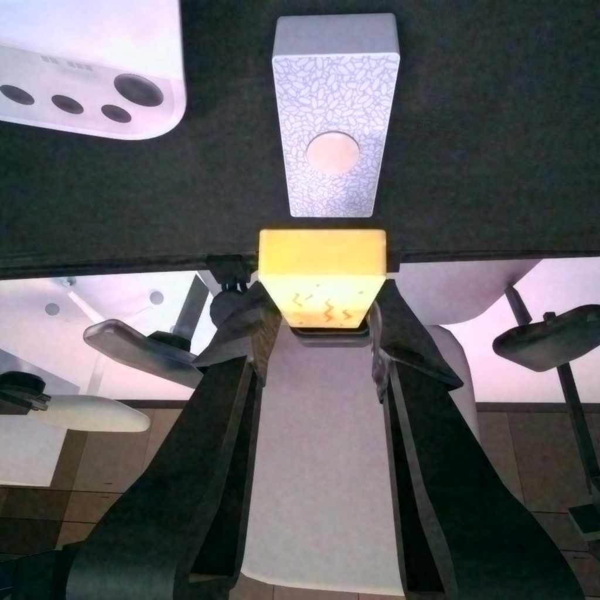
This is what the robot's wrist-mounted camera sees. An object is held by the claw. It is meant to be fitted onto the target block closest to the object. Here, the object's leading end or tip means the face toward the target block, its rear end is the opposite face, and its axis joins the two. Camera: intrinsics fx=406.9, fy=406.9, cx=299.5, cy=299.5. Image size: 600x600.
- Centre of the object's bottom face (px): (323, 274)
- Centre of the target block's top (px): (333, 155)
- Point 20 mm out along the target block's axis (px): (332, 198)
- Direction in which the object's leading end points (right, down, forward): [0.02, -0.98, 0.19]
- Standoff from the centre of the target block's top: 51.9 mm
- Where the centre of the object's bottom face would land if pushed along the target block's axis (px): (326, 147)
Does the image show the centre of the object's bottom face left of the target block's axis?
Yes
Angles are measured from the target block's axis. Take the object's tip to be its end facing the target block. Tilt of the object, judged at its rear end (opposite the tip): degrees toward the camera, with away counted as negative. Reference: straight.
-18°
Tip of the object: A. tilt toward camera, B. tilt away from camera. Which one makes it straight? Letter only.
B
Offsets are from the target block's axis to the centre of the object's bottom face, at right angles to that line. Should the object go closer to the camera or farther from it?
Farther
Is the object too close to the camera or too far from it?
Too close
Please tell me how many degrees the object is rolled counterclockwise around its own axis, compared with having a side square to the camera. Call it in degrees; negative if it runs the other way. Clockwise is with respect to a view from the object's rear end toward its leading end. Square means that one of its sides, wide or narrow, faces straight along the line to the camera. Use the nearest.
+1
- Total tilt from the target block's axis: 18°
